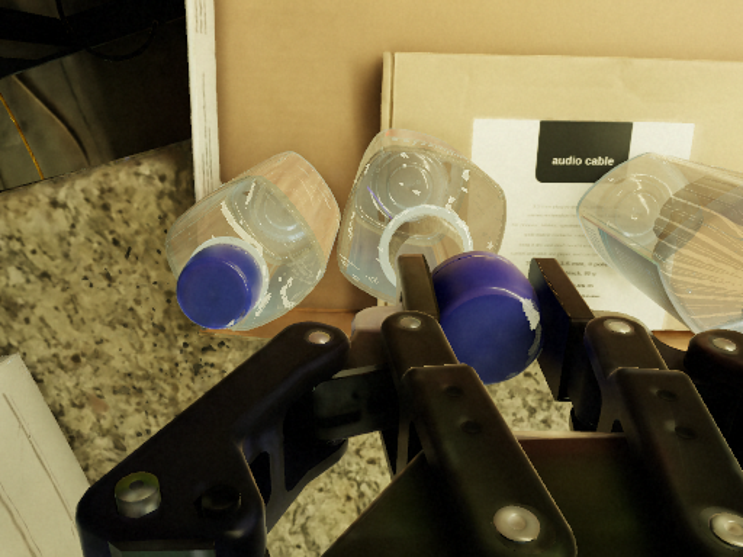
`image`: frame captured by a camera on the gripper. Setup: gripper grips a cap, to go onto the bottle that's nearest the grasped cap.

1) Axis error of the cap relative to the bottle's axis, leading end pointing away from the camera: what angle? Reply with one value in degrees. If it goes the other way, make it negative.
-8.7
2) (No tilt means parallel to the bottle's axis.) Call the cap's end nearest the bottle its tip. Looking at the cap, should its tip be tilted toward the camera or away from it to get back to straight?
away
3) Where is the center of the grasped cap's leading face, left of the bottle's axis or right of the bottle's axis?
Right
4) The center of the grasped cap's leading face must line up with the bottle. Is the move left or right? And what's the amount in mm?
Left, 8.9 mm
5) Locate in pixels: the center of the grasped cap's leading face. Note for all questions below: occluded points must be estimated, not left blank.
(472, 299)
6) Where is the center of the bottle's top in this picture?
(429, 266)
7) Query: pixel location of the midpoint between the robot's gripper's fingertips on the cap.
(474, 286)
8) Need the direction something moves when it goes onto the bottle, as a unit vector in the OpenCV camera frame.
[0.02, -0.29, 0.96]
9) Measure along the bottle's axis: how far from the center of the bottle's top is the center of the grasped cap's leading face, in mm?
34.0 mm
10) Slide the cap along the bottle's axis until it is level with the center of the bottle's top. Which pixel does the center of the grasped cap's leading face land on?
(458, 265)
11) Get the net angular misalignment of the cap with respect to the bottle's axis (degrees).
8.7°
